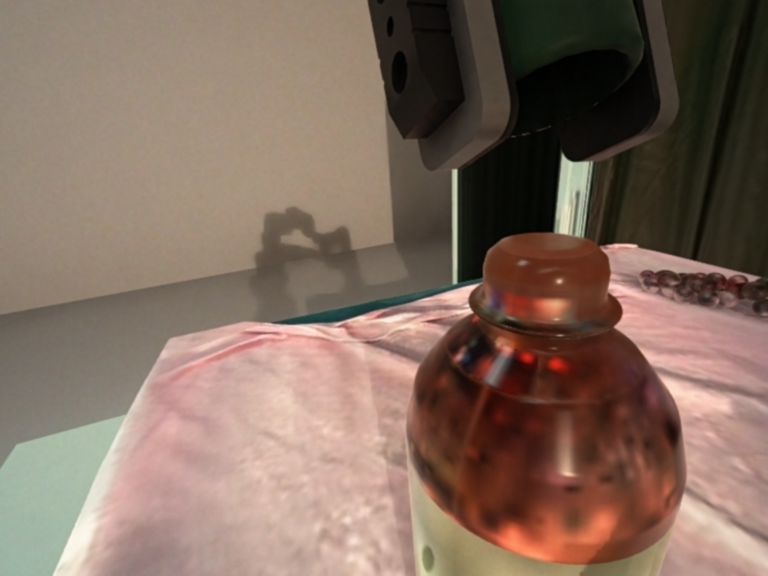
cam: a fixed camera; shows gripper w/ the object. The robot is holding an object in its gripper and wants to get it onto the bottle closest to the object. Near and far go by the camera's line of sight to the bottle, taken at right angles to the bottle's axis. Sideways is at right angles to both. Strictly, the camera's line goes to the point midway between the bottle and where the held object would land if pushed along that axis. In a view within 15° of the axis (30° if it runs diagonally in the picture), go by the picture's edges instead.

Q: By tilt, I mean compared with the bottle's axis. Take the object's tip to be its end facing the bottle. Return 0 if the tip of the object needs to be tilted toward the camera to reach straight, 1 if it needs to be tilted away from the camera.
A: 1

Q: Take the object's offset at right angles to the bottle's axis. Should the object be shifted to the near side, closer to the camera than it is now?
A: No

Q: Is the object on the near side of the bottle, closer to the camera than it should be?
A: Yes

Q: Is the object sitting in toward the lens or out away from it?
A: in

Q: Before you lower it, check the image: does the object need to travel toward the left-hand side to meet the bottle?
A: No

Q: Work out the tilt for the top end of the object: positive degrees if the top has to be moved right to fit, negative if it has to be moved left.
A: +17°

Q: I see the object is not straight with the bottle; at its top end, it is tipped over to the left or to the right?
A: It is tipped to the left.

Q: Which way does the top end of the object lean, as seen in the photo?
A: Left
